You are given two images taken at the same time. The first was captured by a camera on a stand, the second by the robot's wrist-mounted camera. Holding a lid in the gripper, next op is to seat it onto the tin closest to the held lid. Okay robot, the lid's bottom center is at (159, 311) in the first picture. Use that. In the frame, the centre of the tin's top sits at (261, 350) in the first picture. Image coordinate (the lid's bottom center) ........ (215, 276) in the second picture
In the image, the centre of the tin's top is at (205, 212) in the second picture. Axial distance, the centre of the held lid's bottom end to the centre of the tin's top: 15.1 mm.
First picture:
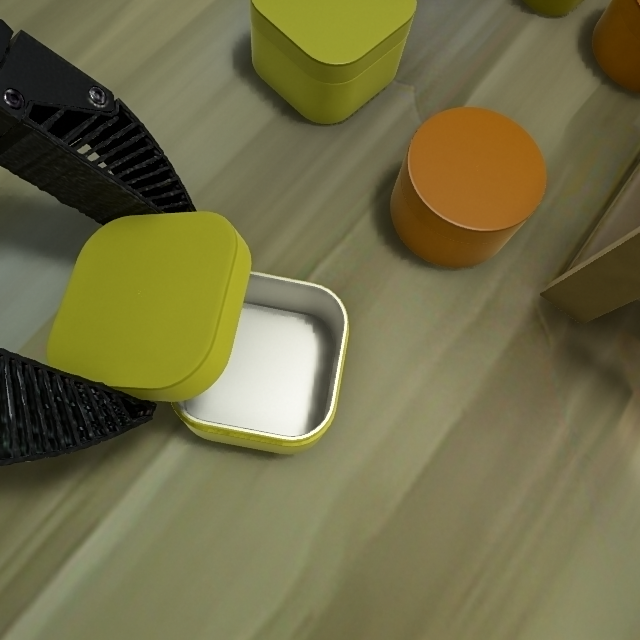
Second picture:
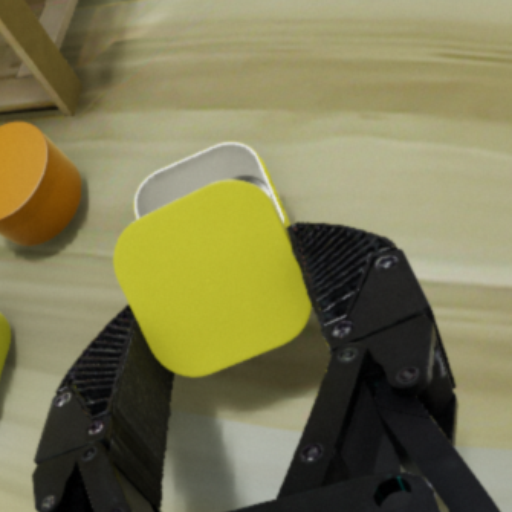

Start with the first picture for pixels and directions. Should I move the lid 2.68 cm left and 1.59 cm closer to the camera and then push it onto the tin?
No. That move goes the wrong way. Swing the lid's top 20 deg right and 16 deg closer to the camera, pivoting on its bottom. Move the lid 2.68 cm right and 1.59 cm closer to the camera. Then push it straight on.
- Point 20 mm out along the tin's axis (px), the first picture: (261, 332)
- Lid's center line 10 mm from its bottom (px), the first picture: (140, 295)
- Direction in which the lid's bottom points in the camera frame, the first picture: [0.32, 0.43, 0.84]
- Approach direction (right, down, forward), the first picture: [-0.09, 0.31, 0.95]
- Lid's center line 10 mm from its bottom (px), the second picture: (210, 281)
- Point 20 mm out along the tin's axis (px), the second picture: (189, 190)
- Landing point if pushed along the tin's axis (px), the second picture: (226, 288)
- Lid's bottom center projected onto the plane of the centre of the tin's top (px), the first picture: (167, 326)
